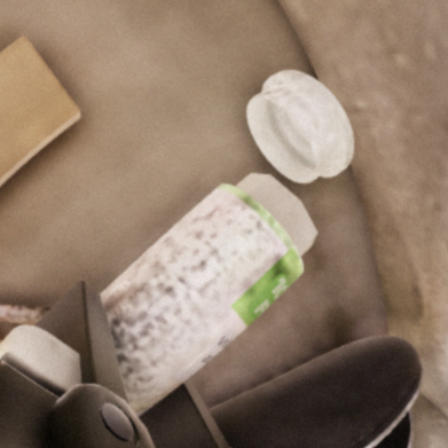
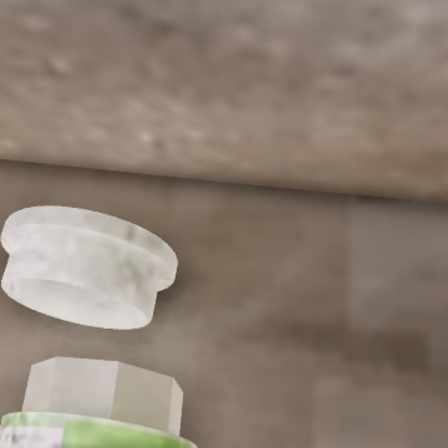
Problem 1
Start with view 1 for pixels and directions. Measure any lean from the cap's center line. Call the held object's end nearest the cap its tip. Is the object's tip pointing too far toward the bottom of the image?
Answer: No
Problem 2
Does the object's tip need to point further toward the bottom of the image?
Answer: Yes
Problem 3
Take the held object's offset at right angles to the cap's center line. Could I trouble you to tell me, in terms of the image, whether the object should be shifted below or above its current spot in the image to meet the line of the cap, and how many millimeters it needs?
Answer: Above, 15 mm
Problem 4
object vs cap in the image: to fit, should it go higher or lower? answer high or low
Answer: high
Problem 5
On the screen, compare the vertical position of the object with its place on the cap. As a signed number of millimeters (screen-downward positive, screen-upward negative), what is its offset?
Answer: +15 mm
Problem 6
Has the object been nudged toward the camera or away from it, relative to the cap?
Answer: Toward it
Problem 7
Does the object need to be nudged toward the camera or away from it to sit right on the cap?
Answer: Away from it
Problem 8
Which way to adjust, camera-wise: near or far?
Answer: Far.
